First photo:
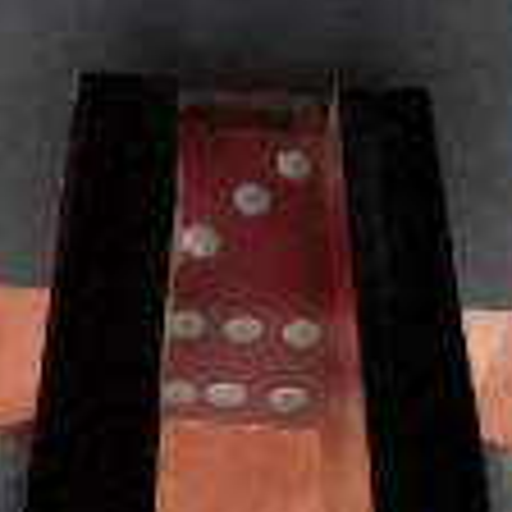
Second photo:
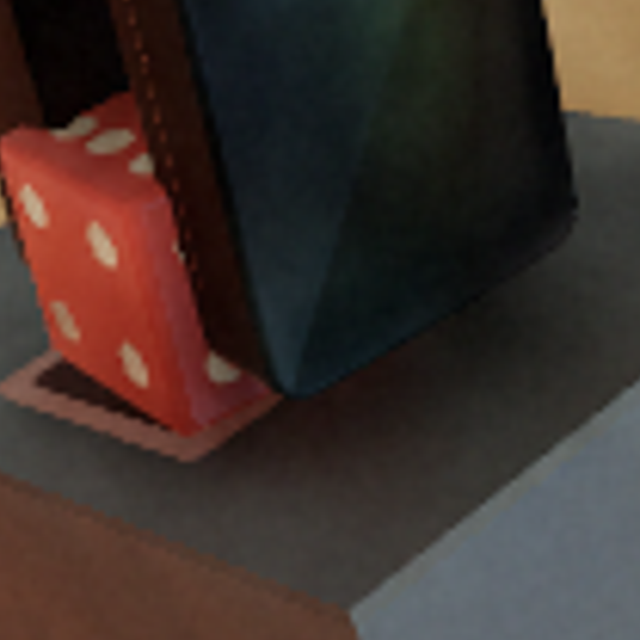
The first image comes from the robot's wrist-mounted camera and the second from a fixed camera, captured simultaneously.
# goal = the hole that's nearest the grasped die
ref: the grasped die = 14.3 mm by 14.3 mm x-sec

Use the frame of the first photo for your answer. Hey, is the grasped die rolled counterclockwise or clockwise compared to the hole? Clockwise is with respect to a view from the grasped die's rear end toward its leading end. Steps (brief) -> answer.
Across its leading end, its midline runs from [139, 182] to [329, 198]
Matched to the hole, that would run from [138, 192] to [330, 188]
So it's rolled about 9° clockwise
So: Clockwise
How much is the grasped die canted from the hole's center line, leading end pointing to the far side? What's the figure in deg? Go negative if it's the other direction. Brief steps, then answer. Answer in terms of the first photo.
If it were straight, the grasped die would be seen about 52° from end-on
It's seen about 51° from end-on
Its rear end leans 52 - 51 = 1° to the near side, so its leading end points to the far side
So: 1
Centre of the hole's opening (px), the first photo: [200, 174]
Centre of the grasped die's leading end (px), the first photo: [234, 190]
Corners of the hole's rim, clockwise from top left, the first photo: [95, 101], [298, 109], [300, 243], [107, 234]
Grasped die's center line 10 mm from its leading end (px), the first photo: [235, 310]
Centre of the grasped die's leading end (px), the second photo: [221, 343]
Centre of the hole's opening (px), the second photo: [201, 344]
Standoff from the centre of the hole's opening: 0.9 mm
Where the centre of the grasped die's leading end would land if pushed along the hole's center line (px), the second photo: [226, 357]
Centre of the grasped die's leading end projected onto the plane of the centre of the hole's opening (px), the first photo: [235, 180]
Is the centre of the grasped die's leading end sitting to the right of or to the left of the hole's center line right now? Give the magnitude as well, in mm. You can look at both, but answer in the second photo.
Right, 1.1 mm
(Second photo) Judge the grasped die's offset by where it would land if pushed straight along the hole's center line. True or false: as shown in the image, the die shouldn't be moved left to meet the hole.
False
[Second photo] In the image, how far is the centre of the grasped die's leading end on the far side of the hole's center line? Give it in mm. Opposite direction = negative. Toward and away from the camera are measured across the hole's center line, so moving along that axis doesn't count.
-2.4
